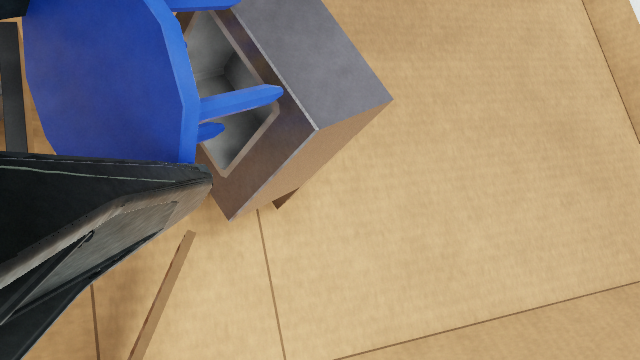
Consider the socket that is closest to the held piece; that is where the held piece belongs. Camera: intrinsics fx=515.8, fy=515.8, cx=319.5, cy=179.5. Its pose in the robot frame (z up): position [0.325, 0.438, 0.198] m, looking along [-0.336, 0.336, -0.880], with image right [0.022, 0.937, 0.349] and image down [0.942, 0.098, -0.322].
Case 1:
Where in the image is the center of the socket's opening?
[214, 94]
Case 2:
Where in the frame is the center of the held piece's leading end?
[230, 66]
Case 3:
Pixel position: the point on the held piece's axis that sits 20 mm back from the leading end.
[166, 77]
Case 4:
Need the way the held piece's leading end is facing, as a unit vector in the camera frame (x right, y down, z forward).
[0.58, -0.29, 0.76]
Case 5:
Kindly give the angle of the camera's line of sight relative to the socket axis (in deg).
53.0°
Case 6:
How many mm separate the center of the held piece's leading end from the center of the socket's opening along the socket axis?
2.6 mm
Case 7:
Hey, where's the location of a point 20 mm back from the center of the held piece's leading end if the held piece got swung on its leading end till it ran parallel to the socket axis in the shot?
[163, 82]
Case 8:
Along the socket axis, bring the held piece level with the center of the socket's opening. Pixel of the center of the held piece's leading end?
[238, 64]
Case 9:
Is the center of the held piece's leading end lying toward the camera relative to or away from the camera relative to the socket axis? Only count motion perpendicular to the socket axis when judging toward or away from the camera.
Toward
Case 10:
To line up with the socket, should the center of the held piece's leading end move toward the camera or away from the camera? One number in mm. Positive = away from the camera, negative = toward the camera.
13.1
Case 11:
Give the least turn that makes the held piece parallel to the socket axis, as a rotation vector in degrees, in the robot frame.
[4, 3, 0]
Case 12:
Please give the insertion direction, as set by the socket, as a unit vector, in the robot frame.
[-0.53, 0.80, -0.29]
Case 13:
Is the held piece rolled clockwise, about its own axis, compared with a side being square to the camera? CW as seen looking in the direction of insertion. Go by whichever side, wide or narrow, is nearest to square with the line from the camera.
No
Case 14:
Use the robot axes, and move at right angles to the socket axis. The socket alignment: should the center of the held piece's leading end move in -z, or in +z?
-z
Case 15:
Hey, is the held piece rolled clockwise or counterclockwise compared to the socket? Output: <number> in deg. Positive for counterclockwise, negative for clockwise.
-14.1
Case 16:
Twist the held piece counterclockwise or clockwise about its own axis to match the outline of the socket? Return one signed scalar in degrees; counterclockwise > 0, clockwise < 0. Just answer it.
14.1
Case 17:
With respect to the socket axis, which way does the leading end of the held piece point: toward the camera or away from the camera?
Away
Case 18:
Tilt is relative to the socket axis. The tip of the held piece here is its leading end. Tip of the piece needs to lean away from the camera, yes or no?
No
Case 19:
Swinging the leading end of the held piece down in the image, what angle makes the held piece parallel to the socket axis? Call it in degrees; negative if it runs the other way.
-2.2
